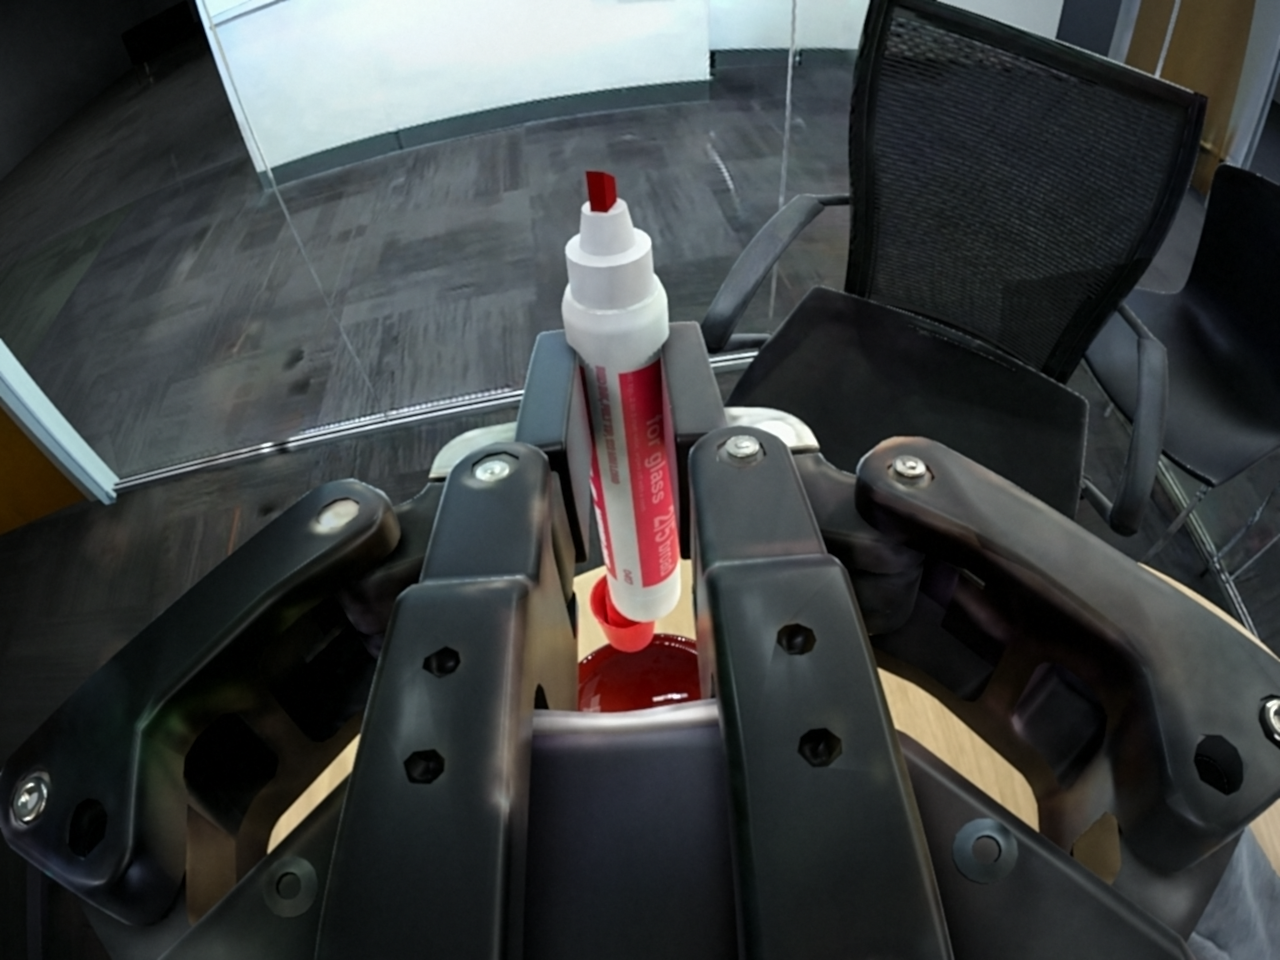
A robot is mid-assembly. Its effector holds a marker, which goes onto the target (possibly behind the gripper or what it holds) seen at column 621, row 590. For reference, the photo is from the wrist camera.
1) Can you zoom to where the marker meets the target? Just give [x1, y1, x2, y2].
[570, 490, 720, 640]
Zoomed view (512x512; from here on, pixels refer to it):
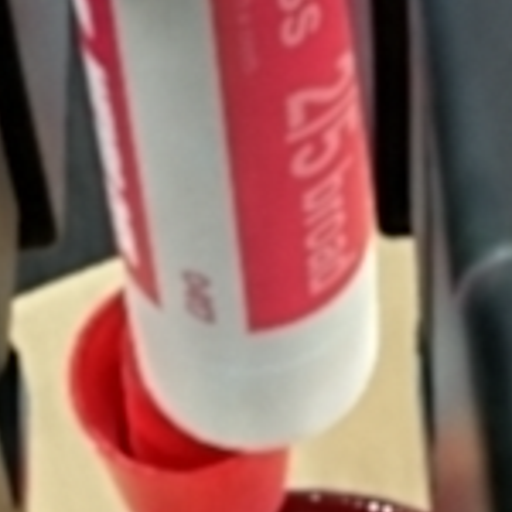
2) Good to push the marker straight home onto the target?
Not yet. Swing the marker's top 4° toward the camera, pivoting on its leading end. Move the marker 6.2 mm left and 3.5 mm away from the camera. Then slide it straight on.
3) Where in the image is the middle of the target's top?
x=175, y=341
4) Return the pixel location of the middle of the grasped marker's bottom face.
x=258, y=349
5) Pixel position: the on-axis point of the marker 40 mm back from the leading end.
x=222, y=24
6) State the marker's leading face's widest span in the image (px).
236 px
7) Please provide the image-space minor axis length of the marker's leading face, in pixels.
202 px
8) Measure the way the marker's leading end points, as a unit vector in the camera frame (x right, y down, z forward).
[0.06, 0.65, 0.76]
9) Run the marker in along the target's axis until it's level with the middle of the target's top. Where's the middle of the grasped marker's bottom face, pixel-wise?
x=260, y=366
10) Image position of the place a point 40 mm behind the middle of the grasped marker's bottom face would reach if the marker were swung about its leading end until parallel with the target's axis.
x=217, y=62
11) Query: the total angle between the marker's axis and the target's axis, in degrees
4°
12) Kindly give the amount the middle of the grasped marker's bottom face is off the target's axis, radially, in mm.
7.1 mm
